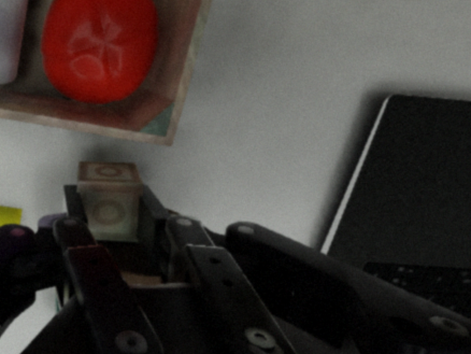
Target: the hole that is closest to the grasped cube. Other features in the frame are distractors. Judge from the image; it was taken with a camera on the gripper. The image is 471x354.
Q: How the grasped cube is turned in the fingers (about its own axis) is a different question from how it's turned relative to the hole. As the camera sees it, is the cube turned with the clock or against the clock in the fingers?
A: with
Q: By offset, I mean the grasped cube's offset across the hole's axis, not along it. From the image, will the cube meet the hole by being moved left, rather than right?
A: No
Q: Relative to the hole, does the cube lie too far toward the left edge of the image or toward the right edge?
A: It lies too far toward the left edge.
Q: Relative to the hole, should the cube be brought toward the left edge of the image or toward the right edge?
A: It should be brought toward the right edge.
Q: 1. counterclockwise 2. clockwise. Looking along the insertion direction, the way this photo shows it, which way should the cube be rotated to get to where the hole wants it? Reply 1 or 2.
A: 1
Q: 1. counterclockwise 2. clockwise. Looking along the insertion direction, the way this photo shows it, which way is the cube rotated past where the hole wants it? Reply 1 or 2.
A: 2
